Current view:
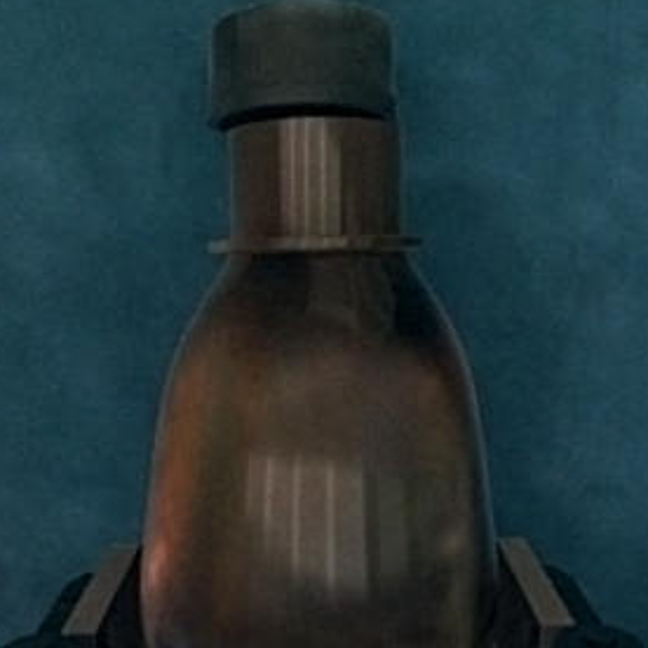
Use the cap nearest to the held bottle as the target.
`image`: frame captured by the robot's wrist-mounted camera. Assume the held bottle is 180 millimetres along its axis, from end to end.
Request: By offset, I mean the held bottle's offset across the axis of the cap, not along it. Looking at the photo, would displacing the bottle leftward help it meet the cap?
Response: Yes

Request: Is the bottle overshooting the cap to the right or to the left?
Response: right

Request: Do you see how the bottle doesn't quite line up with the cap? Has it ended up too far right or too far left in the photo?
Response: It's ended up too far right.

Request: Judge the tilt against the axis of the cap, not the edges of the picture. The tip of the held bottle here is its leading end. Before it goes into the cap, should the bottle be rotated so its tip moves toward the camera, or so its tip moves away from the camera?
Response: It should be rotated so its tip moves away from the camera.

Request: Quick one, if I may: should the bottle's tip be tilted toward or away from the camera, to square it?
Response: Away

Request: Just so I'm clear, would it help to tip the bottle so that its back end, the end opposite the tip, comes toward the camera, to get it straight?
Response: Yes

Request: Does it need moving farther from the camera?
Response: Yes.
